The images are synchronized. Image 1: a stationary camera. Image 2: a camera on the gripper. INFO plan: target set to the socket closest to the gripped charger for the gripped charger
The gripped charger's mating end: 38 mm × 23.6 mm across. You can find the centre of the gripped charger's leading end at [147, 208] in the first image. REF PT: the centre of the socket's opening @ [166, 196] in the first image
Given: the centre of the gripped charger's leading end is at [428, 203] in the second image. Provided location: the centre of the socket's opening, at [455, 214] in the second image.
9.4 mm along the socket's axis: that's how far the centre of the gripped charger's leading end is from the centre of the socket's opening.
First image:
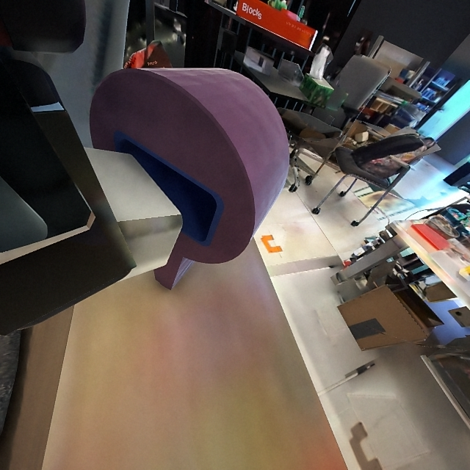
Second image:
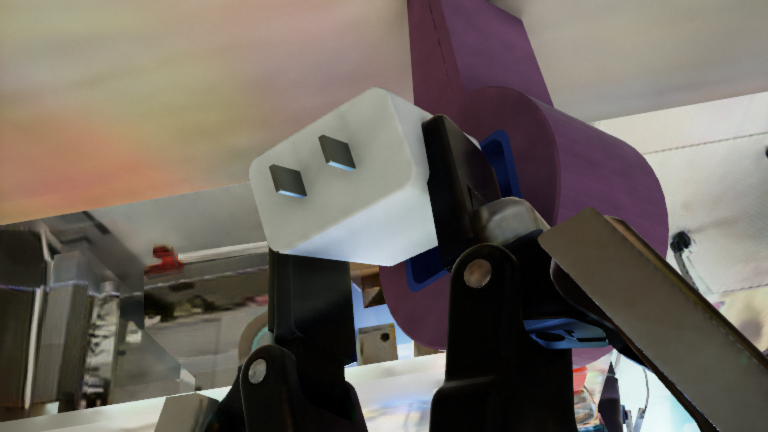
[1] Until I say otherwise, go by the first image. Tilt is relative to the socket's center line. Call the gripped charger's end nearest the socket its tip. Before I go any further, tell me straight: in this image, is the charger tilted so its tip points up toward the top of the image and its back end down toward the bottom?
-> No

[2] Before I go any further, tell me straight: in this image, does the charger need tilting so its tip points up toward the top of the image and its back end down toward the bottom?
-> Yes

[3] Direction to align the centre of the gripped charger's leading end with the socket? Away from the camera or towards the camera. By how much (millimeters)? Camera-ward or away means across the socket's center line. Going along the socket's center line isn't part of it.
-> towards, 0.4 mm

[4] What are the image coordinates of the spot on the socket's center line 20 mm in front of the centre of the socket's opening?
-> [121, 225]

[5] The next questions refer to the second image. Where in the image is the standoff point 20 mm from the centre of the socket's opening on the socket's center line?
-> [396, 194]

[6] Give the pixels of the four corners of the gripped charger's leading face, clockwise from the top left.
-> [358, 194], [475, 132], [507, 214], [384, 272]

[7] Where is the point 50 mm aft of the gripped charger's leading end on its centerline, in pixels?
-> [320, 170]

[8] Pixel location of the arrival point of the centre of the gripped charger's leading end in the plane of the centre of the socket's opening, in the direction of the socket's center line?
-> [455, 212]

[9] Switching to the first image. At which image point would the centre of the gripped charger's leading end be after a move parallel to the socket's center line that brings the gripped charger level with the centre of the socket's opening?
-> [165, 196]
